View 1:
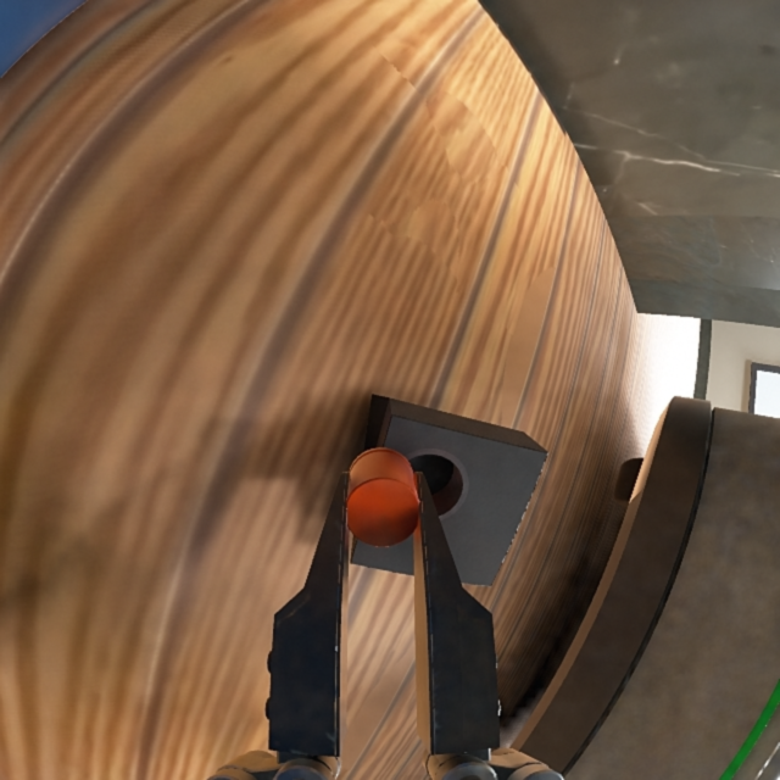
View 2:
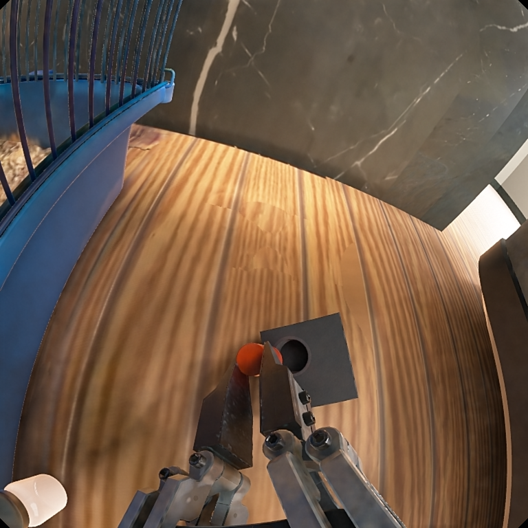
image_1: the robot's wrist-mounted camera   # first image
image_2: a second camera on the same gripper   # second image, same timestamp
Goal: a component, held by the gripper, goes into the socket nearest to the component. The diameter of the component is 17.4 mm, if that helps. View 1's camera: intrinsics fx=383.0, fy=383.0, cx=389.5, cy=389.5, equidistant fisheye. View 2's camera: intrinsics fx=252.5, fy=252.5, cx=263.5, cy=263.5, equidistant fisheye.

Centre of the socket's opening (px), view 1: (427, 487)
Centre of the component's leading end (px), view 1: (381, 478)
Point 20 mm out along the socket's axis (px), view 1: (437, 524)
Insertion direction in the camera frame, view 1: [-0.02, -0.18, 0.98]
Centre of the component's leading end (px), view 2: (267, 361)
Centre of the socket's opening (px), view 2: (290, 356)
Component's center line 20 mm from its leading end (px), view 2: (254, 359)
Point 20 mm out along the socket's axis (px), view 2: (281, 358)
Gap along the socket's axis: 1 mm
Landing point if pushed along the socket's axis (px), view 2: (267, 361)
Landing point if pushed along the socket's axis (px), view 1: (381, 477)
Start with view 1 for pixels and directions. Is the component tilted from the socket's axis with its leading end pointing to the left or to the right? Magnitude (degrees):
Left, 1°
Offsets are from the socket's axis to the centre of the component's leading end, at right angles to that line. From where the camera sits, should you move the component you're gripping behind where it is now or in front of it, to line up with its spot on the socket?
Behind
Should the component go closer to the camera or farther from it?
Farther
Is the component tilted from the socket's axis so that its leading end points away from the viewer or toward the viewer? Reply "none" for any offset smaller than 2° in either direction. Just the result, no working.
Away
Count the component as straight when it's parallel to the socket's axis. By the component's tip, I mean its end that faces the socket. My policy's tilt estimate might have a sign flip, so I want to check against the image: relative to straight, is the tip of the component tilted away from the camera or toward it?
The tip is tilted away from the camera.
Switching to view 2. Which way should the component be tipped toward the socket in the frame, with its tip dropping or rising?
rising
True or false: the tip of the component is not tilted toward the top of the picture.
True
